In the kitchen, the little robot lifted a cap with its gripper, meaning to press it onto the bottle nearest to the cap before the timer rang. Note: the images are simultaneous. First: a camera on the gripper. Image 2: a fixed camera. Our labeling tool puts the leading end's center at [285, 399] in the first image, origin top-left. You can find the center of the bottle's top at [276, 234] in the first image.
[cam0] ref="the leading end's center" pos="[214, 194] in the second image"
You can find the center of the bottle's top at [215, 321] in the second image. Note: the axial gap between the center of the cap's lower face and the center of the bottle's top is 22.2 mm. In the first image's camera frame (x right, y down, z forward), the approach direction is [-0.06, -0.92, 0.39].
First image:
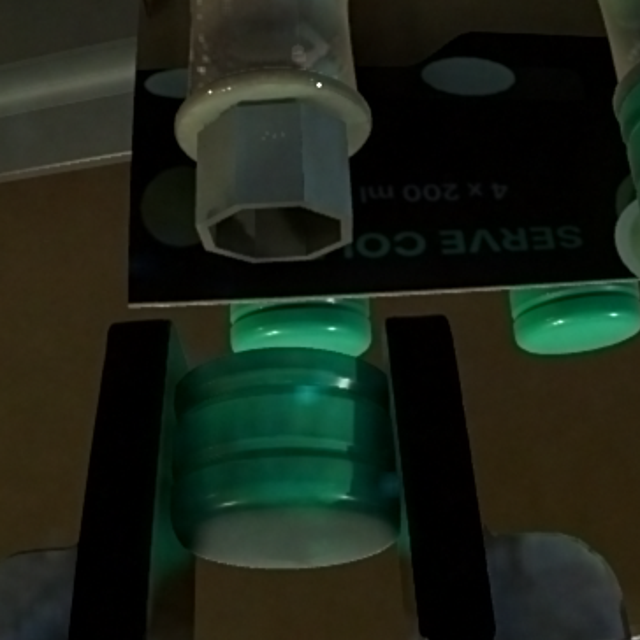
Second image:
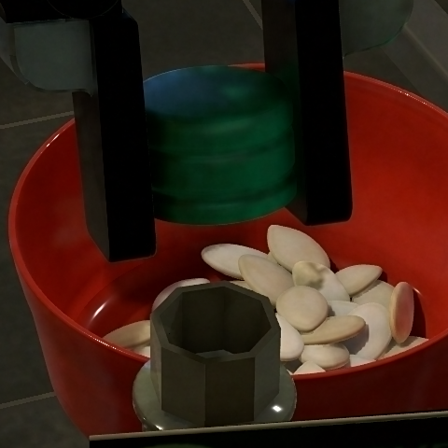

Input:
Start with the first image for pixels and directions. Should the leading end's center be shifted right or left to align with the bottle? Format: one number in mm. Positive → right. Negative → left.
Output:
-0.3
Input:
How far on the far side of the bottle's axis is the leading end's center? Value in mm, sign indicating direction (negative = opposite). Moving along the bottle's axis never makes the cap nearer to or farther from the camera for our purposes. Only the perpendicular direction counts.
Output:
-3.8
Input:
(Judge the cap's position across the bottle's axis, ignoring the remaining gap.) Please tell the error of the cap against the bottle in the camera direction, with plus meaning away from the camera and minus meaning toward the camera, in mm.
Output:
-3.8 mm
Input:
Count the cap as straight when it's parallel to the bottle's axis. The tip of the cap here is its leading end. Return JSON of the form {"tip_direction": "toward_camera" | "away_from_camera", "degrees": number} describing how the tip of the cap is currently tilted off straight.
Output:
{"tip_direction": "away_from_camera", "degrees": 15}
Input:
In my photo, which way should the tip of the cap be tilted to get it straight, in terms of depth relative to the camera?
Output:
Toward the camera
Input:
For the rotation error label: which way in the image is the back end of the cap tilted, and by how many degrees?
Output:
Left, 2°
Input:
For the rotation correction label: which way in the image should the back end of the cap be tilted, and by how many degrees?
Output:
Right, 2°
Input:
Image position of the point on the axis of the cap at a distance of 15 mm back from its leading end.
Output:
[286, 523]
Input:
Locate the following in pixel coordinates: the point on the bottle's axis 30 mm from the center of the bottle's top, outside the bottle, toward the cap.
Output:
[286, 471]
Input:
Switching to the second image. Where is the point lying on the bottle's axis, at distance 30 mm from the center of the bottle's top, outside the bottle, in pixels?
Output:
[217, 168]
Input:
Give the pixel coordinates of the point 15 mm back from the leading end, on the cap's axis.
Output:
[207, 103]
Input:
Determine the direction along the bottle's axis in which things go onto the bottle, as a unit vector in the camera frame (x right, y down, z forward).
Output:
[-0.04, 0.76, 0.64]
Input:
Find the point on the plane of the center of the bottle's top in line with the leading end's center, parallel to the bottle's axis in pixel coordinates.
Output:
[212, 305]
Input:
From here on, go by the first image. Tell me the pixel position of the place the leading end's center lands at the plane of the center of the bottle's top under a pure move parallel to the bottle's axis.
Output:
[277, 222]
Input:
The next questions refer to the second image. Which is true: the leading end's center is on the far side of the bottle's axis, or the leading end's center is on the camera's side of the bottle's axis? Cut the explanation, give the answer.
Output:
Far side
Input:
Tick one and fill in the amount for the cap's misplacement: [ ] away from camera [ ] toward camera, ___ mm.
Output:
Away from camera, 3.8 mm
